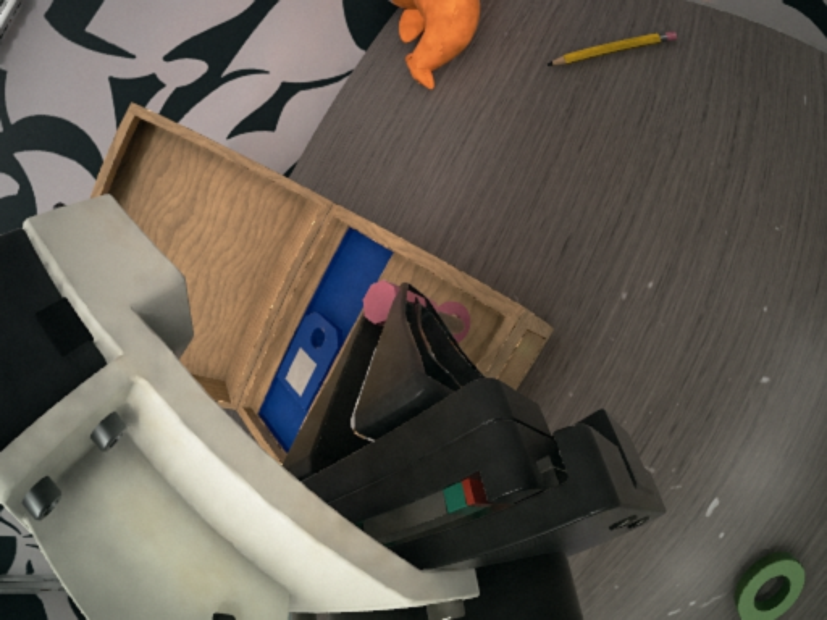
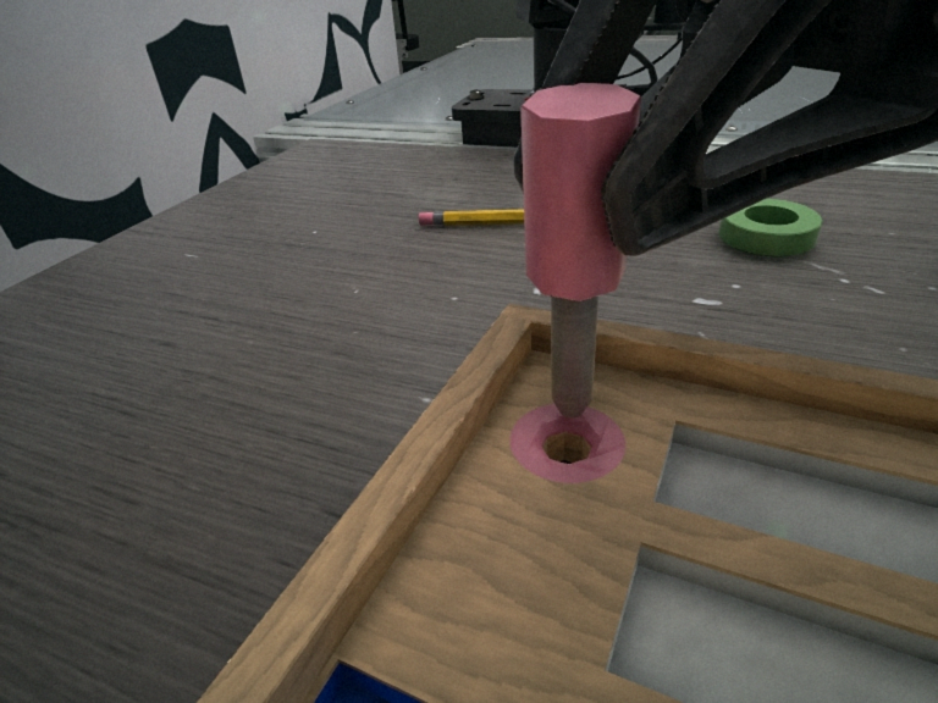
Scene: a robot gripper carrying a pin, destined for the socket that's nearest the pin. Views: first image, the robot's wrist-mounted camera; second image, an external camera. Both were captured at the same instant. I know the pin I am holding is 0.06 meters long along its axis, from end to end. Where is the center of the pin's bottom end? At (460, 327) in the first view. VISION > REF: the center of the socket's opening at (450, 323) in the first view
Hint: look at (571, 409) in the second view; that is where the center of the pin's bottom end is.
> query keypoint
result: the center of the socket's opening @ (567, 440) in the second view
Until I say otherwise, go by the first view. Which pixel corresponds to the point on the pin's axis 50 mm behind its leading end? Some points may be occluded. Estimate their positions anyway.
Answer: (396, 307)
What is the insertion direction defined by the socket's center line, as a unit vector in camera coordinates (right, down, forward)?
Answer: [0.52, 0.16, 0.84]
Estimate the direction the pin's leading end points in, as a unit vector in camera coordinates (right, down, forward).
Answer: [0.58, 0.19, 0.79]
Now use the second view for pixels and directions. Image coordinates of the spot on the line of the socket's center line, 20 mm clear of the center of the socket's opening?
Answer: (570, 355)
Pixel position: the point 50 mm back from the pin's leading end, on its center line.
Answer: (578, 170)
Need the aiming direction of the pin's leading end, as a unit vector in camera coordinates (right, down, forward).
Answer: [0.09, 0.76, 0.64]
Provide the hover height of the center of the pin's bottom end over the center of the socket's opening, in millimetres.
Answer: 2 mm
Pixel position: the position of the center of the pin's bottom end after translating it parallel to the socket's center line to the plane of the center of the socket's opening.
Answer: (571, 416)
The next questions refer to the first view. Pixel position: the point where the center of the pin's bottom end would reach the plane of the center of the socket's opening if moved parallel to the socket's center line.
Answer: (461, 327)
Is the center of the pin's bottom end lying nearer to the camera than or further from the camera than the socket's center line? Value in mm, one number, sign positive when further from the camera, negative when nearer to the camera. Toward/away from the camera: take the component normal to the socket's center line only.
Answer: -7
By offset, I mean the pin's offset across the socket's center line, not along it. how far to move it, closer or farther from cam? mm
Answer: farther, 7 mm
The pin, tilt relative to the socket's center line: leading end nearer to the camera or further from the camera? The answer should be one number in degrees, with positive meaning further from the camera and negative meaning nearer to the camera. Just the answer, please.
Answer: -4.9
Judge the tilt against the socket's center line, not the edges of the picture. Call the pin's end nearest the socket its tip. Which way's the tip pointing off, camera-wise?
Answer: Toward the camera.
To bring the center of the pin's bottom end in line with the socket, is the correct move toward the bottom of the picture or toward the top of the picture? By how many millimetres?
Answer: Up, 1 mm
